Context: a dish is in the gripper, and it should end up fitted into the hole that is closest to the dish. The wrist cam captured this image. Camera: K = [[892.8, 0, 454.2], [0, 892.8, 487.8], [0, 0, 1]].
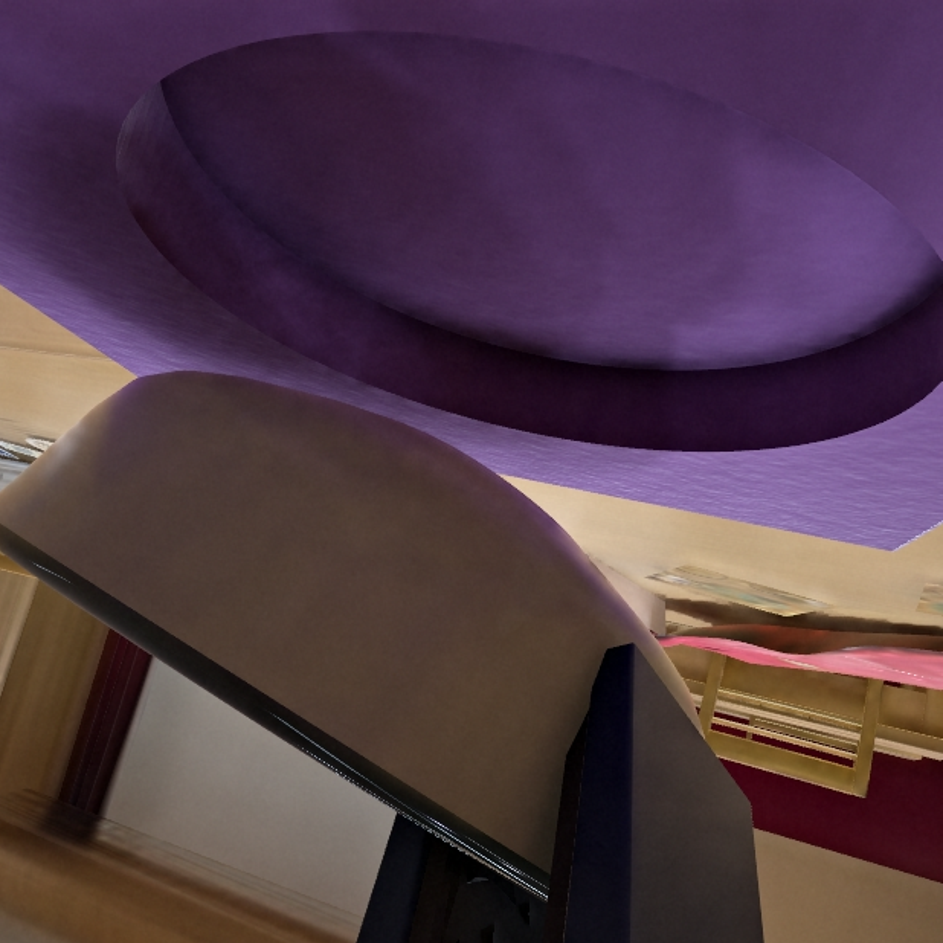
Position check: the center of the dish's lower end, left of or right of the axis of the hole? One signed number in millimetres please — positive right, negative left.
-2.3
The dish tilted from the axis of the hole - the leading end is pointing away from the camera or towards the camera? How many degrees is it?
away, 6.9°
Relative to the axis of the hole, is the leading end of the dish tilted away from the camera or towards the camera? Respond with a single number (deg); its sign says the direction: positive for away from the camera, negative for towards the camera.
6.9
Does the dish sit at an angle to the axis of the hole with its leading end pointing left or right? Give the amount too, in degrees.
right, 17.4°
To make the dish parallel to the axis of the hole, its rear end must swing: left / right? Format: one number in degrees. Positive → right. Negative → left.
17.4
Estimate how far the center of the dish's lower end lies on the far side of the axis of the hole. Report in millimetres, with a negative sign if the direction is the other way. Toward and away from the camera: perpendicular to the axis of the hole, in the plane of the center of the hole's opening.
26.9
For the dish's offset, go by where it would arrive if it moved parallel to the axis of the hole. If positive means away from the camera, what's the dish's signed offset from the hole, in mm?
+26.9 mm
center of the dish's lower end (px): (450, 508)
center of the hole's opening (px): (517, 321)
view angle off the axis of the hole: 68.1°
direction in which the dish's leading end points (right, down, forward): [0.51, -0.81, 0.29]
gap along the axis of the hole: 17.1 mm
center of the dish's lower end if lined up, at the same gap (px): (480, 472)
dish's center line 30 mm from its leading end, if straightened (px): (394, 734)
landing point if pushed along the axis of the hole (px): (480, 389)
